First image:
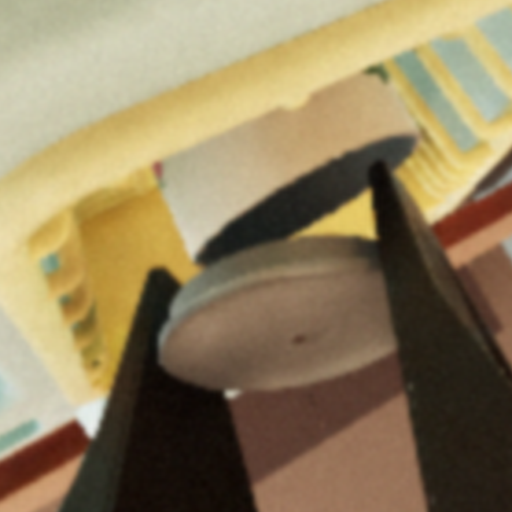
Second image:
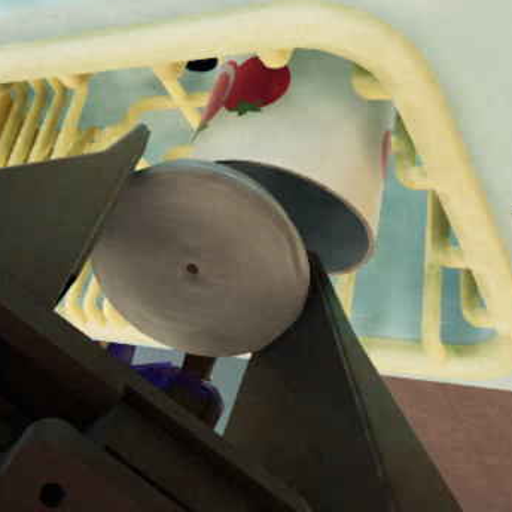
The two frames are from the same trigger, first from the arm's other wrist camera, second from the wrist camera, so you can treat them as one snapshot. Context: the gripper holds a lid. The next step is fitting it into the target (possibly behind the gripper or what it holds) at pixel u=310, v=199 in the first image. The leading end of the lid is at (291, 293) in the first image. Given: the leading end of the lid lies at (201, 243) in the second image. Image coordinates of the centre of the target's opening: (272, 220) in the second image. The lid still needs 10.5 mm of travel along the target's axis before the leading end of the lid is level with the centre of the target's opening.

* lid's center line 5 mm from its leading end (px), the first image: (296, 323)
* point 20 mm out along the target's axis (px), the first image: (369, 312)
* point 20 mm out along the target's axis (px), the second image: (249, 310)
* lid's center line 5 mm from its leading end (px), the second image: (196, 259)
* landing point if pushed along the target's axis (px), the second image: (215, 199)
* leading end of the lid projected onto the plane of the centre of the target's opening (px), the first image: (264, 236)

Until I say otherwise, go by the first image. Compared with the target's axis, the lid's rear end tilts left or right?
left

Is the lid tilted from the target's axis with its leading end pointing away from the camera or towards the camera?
away

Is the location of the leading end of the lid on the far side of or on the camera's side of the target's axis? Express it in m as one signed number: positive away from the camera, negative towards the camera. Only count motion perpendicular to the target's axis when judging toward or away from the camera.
0.0084

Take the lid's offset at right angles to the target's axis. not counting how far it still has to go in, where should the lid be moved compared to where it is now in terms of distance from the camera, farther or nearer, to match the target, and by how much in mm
nearer, 8.4 mm

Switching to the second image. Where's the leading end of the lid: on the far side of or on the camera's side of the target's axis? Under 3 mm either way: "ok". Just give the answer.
ok
